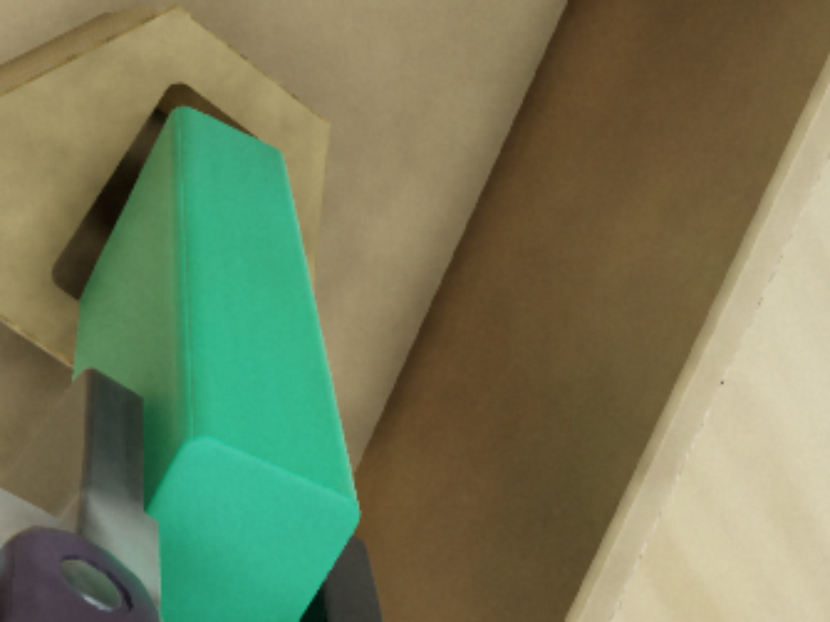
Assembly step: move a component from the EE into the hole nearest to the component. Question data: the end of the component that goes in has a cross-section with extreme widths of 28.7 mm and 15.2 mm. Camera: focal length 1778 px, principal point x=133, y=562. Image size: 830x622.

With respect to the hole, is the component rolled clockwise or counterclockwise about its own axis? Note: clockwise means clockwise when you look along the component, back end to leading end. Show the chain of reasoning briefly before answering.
Across its leading end, its midline runs from x=123, y=206 to x=235, y=257
Matched to the hole, that would run from x=130, y=195 to x=229, y=267
So it's rolled about 11° counterclockwise
Final answer: Counterclockwise

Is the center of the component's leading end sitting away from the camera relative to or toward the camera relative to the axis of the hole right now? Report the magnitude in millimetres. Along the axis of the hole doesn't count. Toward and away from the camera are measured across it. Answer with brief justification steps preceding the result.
Leading end at x=180, y=231, hole at x=160, y=213
Gap along the axis ≈ 5.8 mm
Pushed straight in, it lands at x=166, y=228
Its miss has a component of 8.8 px away from the camera
Scale that way ≈ 7.63 px/mm
Offset = 8.8 / 7.63 = 1.2 mm
Final answer: Away, 1.2 mm

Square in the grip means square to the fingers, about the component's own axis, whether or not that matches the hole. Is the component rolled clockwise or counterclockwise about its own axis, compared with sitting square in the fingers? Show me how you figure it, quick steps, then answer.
Across its leading end, its midline runs from x=123, y=206 to x=235, y=257
Square in the fingers, that would run from x=129, y=197 to x=230, y=266
So it's rolled about 10° counterclockwise
Final answer: Counterclockwise

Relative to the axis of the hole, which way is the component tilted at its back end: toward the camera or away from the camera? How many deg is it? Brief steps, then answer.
Leading end at x=180, y=231
50 mm back along its center line: x=187, y=403
If it were straight, that would be at x=339, y=273
The difference has a component of 100.6 px toward the camera
At about 9.61 px/mm, that's 100.6 / 9.61 = 10.5 mm
Its back end leans asin(10.5 / 50) = 12° that way, so its leading end points away from the camera
Final answer: Toward, 12 degrees

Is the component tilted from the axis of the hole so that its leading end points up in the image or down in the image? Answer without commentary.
Up

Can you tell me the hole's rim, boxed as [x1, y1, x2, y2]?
[45, 75, 273, 346]

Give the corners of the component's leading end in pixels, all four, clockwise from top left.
x=175, y=99, x=290, y=153, x=184, y=355, x=75, y=306

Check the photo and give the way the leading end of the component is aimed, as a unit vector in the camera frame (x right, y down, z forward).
[0.01, -0.50, 0.87]

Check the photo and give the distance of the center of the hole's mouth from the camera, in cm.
22.6 cm

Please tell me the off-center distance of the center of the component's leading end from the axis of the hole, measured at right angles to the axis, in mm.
2.0 mm
